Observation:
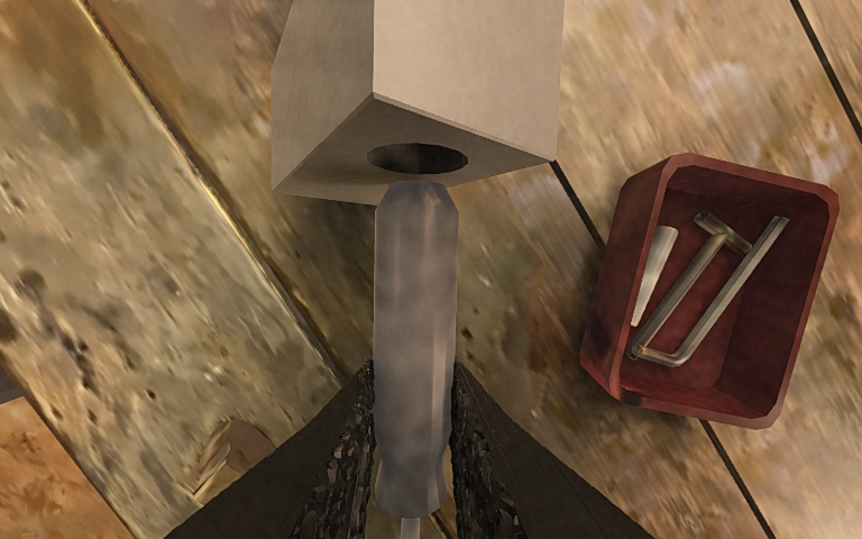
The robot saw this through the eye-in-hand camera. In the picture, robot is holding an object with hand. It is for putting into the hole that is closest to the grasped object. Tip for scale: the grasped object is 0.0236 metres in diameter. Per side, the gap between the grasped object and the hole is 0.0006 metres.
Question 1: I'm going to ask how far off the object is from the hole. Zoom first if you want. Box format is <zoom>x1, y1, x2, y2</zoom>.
<zoom>200, 30, 670, 500</zoom>
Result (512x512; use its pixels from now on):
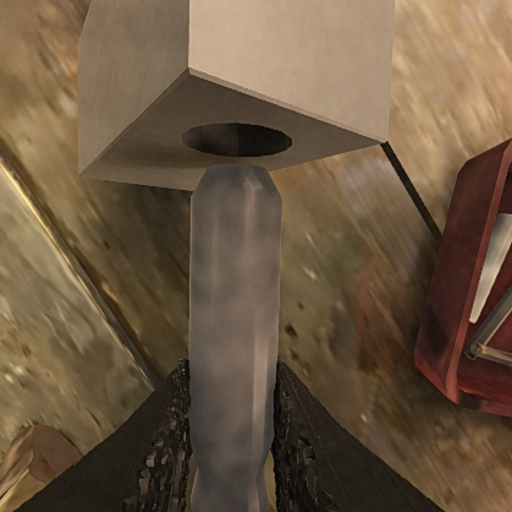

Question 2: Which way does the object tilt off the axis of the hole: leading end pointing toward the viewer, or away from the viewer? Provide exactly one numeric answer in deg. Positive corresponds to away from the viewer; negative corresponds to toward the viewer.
0.4
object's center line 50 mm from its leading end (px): [233, 355]

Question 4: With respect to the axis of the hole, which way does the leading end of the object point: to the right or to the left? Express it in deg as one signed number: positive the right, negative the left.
-0.3
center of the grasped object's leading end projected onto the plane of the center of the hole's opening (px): [237, 155]
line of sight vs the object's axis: 77.1 deg
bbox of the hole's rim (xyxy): [181, 123, 292, 157]
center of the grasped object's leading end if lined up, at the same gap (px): [237, 156]
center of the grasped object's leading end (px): [237, 166]
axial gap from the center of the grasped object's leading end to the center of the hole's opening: 3.0 mm
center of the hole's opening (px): [237, 142]
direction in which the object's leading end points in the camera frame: [0.02, -1.00, -0.06]

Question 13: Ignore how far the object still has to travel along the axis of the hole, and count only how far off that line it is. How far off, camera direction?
10.5 mm too far from the camera.
